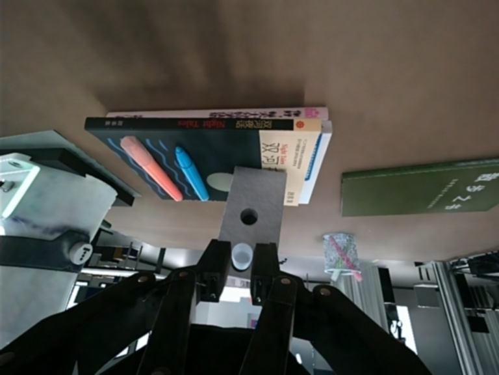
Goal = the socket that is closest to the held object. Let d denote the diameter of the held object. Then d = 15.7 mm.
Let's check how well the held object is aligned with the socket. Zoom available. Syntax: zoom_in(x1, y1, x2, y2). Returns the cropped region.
zoom_in(180, 210, 280, 310)
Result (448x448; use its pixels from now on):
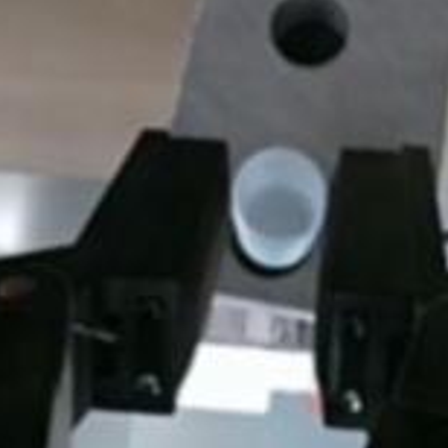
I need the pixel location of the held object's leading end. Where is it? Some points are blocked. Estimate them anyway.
[277, 223]
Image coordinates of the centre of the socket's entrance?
[270, 231]
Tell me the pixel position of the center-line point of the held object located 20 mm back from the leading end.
[278, 206]
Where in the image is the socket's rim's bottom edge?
[270, 278]
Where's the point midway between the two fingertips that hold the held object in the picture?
[282, 194]
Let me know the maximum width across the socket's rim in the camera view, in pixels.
92
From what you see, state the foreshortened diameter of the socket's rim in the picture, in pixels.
86
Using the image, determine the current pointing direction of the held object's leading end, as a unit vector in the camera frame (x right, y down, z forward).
[-0.04, 0.44, 0.89]
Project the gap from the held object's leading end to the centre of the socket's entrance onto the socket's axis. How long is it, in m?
Unclear when looking along the axis: probably 0.005 to 0.027 m. A look from the side would help.
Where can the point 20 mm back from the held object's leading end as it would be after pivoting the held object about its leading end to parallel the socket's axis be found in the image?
[270, 205]
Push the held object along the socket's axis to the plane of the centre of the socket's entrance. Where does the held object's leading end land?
[279, 231]
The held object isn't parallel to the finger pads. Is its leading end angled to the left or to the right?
left
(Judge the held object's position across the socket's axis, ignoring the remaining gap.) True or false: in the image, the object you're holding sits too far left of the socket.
False
